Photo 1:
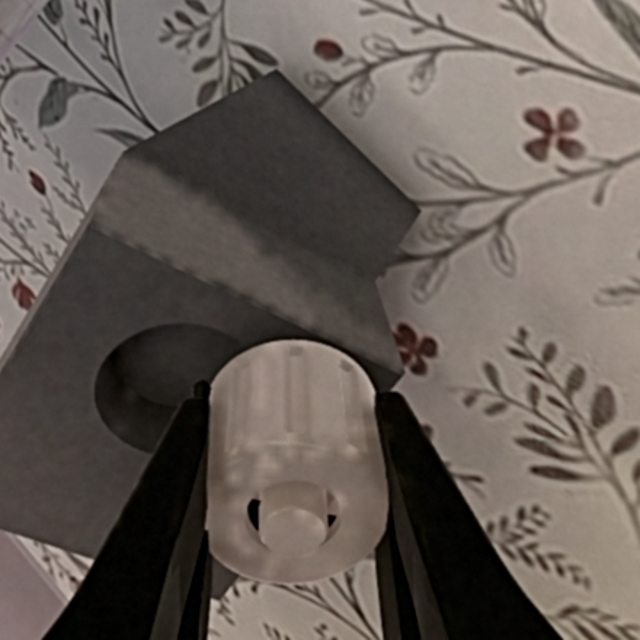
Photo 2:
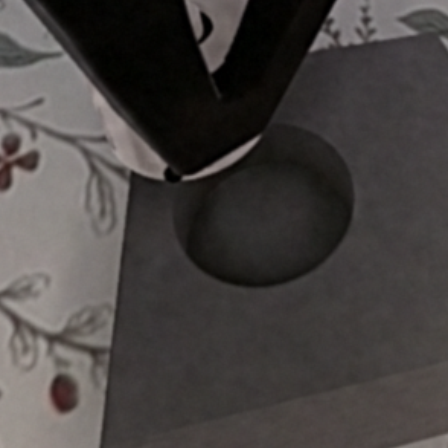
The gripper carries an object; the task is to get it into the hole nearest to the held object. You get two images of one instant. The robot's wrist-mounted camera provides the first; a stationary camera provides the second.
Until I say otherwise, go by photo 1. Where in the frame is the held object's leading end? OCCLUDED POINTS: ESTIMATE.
[291, 411]

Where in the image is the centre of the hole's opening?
[181, 393]

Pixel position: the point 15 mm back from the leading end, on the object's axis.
[292, 492]

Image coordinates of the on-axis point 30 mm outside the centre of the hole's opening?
[158, 573]

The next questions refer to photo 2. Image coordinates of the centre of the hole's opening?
[263, 193]

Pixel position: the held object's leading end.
[191, 108]

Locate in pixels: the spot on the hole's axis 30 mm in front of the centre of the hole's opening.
[241, 49]

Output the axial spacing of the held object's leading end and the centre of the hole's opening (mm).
6 mm

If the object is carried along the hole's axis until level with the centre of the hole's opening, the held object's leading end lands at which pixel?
[196, 131]

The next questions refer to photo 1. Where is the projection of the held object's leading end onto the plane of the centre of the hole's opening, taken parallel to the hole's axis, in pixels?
[288, 383]

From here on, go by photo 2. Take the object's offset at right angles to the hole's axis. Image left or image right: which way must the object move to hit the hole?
Image right

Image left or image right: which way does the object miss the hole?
Image left

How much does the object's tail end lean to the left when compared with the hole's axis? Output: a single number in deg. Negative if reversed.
0

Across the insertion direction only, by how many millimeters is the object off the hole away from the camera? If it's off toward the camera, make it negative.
+16 mm

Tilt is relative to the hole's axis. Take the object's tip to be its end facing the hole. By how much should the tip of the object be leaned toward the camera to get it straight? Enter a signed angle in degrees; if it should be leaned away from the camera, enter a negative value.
3°
